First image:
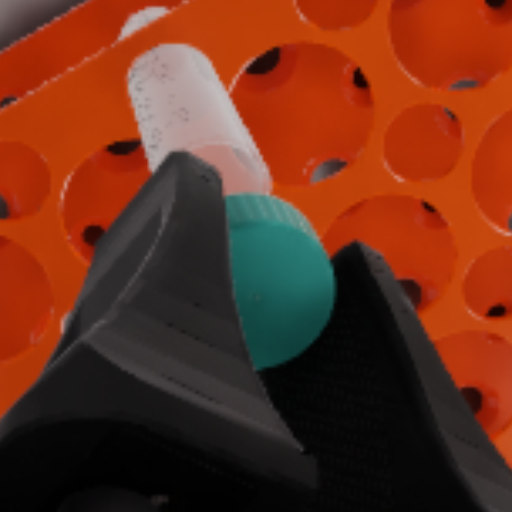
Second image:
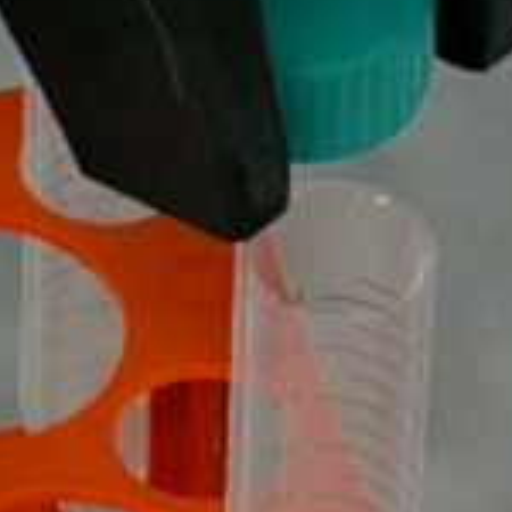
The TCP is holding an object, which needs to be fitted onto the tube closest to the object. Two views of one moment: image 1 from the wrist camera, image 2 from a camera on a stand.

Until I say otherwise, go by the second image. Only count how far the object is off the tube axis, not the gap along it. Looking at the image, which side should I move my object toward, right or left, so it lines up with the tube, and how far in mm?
Right, 4 mm
